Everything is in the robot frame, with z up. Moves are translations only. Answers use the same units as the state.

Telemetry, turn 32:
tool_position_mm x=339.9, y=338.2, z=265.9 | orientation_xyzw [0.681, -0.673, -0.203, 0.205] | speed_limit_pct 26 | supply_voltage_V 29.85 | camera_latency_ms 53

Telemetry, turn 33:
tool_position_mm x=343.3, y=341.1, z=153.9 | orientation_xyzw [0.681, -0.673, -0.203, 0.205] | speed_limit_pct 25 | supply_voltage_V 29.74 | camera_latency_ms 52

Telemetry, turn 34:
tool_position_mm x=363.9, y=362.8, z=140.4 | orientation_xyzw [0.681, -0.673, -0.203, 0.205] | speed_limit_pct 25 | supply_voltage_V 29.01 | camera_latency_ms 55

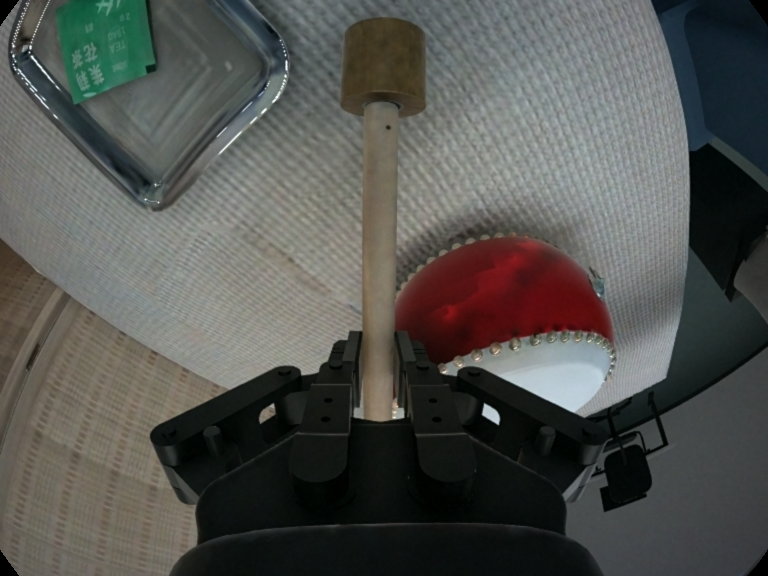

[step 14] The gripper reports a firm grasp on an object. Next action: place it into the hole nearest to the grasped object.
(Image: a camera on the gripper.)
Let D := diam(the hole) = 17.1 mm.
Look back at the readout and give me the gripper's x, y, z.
x=363.9, y=362.8, z=140.4

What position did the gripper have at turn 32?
x=339.9, y=338.2, z=265.9
